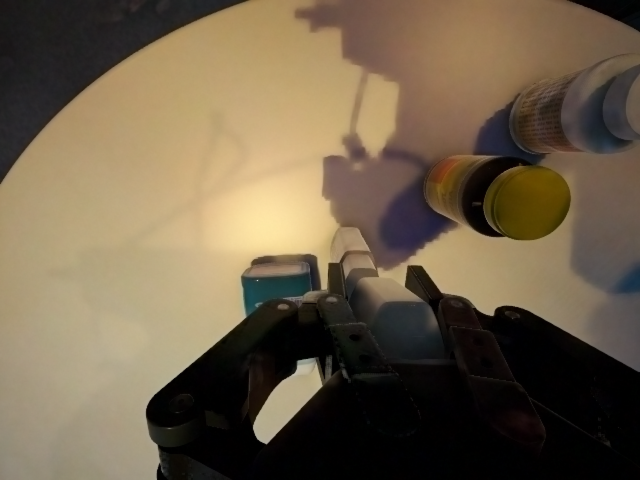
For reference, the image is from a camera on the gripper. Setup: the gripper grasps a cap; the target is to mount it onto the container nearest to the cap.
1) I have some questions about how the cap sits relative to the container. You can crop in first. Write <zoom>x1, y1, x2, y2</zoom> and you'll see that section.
<zoom>270, 200, 500, 430</zoom>
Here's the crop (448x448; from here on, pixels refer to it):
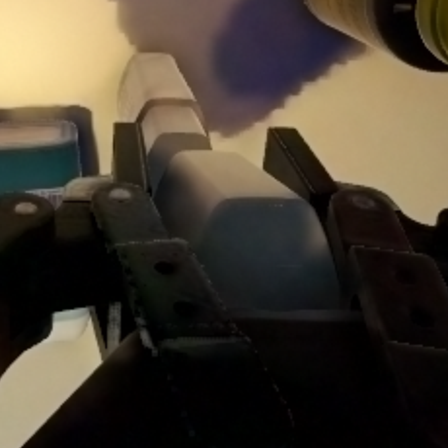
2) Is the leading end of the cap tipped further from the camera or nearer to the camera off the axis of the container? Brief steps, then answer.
If it were straight, the cap would be seen about 31° from end-on
It's seen about 22° from end-on
Its rear end leans 31 - 22 = 9° nearer to the camera, so its leading end points further from the camera
=> Further
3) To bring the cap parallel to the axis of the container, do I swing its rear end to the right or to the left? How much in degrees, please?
Left, 6 degrees
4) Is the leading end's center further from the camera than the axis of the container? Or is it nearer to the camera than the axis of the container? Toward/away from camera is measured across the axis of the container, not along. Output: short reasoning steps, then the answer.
Leading end at (204, 244), container at (178, 195)
Gap along the axis ≈ 37.9 mm
Pushed straight on, it lands at (183, 178)
Its miss has a component of 14.8 px nearer to the camera
Scale that way ≈ 3.07 px/mm
Offset = 14.8 / 3.07 = 4.8 mm
=> Nearer
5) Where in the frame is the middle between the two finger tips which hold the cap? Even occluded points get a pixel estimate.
(200, 156)
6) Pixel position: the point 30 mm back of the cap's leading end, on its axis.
(239, 296)
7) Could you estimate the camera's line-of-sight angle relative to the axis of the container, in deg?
27 degrees
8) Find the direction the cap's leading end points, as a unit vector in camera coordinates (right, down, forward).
[-0.05, -0.07, 1.00]
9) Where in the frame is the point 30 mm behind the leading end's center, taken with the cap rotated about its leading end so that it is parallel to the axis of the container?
(231, 324)
